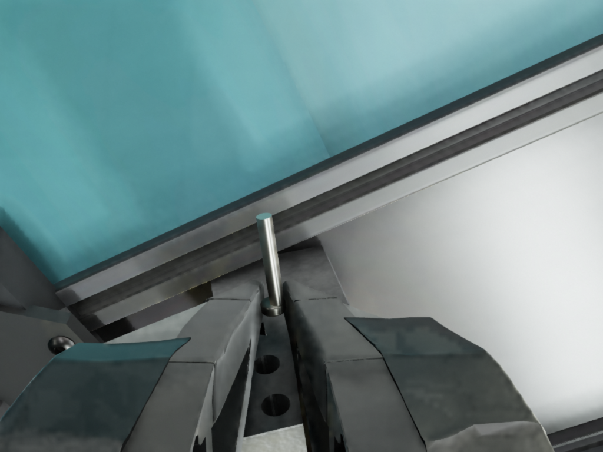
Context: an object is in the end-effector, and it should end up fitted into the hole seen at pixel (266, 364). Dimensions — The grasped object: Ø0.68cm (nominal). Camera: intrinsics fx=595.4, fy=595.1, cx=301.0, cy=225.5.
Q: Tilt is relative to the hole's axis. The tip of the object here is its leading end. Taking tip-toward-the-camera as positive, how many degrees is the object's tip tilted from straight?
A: 7 degrees
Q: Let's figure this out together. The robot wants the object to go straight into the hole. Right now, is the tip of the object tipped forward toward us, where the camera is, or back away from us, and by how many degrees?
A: Forward toward us, 7 degrees.
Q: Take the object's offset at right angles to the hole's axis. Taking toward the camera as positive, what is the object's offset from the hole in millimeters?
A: -4.8 mm
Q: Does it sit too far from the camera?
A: Yes.
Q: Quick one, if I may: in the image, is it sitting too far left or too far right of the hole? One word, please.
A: right
